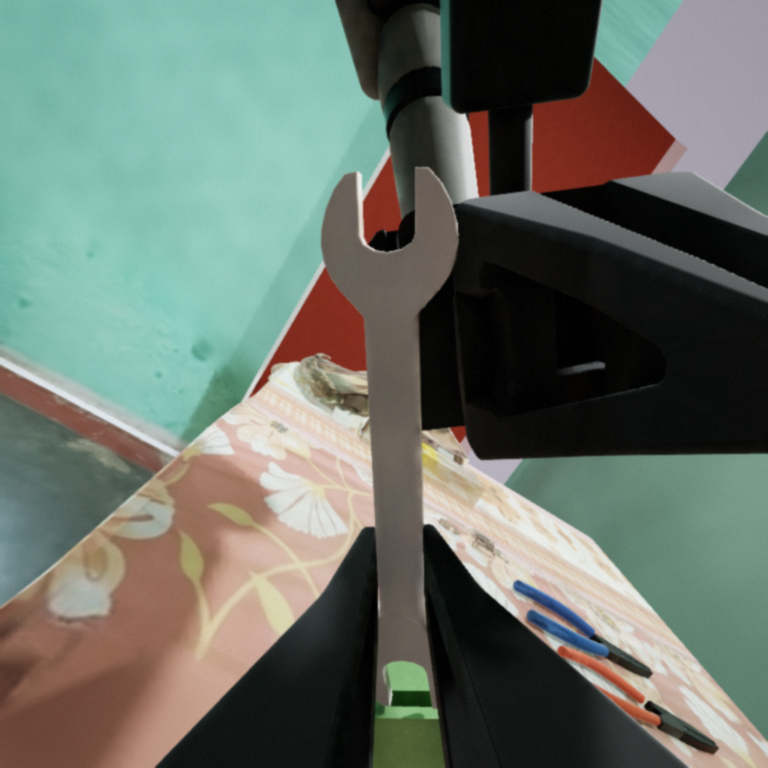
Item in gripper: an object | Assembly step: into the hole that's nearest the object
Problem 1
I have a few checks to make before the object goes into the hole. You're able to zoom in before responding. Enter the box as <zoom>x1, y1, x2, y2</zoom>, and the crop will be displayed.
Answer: <zoom>180, 348, 600, 768</zoom>
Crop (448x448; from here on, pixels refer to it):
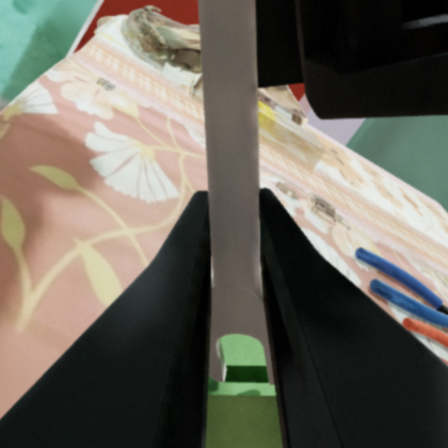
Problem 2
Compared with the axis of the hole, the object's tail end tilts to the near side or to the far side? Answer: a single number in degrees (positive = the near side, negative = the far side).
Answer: 6
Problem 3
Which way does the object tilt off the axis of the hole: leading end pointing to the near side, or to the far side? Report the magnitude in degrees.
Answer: 6° to the far side
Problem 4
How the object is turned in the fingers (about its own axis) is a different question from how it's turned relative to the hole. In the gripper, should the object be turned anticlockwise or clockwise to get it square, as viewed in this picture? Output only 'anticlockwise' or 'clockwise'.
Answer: anticlockwise
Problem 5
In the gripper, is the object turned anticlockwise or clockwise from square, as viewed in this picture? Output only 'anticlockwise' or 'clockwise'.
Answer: clockwise
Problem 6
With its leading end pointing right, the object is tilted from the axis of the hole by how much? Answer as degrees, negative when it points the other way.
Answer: 3
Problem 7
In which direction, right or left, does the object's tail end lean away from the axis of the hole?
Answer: Left
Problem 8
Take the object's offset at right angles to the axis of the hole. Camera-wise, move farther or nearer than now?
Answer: Farther
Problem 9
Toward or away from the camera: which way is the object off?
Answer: Toward the camera
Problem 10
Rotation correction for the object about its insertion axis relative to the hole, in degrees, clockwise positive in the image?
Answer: -10
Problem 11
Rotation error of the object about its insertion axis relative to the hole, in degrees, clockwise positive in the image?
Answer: +10
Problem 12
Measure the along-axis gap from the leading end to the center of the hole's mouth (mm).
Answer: 2.2
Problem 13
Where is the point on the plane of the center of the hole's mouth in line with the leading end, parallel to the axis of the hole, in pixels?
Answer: (241, 384)
